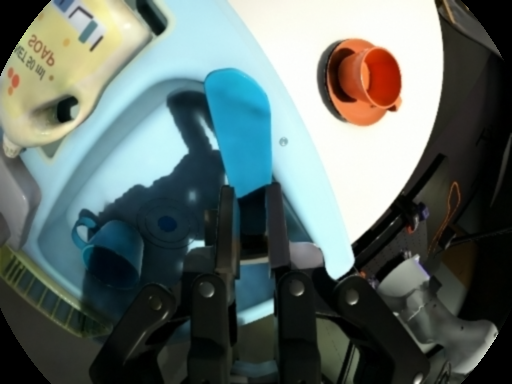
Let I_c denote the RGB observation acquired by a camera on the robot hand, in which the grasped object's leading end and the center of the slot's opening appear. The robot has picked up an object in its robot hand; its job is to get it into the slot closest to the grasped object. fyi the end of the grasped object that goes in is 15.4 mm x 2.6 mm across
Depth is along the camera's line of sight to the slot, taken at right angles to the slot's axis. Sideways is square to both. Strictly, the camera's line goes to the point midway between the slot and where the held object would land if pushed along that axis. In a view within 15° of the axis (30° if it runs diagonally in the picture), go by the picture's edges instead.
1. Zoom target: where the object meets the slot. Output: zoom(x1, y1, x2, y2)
zoom(210, 180, 310, 280)
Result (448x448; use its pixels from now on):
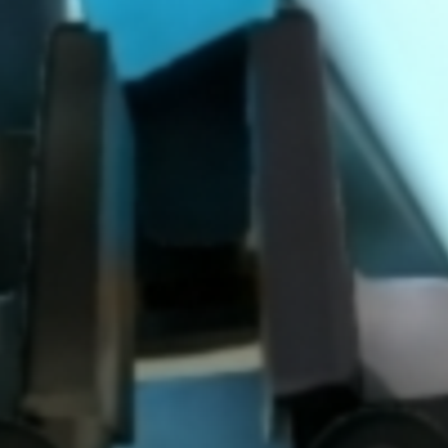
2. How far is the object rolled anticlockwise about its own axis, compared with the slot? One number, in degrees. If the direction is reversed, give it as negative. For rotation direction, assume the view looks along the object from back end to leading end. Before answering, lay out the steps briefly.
Across its leading end, its midline runs from (162, 240) to (236, 236)
Matched to the slot, that would run from (162, 243) to (236, 233)
So it's rolled about 5° clockwise
Final answer: -5
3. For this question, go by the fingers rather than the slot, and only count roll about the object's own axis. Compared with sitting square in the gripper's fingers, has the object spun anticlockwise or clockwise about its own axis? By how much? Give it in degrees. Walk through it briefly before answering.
Across its leading end, its midline runs from (162, 240) to (236, 236)
Square in the fingers, that would run from (162, 239) to (236, 236)
So it's rolled about 1° anticlockwise
Final answer: anticlockwise, 1 degree
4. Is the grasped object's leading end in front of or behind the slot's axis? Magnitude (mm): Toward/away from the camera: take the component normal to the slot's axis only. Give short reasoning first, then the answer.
Leading end at (199, 238), slot at (199, 292)
Gap along the axis ≈ 2.4 mm
Pushed straight in, it lands at (196, 243)
Its miss has a component of 42.4 px away from the viewer
Scale that way ≈ 6.21 px/mm
Offset = 42.4 / 6.21 = 6.8 mm
Final answer: behind, 6.8 mm
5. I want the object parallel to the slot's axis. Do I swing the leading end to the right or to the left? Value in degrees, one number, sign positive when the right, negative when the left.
-12
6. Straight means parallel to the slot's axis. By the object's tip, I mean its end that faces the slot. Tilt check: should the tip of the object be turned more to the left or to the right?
left
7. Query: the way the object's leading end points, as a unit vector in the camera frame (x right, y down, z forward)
[0.05, 0.56, 0.83]
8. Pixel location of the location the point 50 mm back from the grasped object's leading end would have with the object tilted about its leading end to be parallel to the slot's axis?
(280, 62)
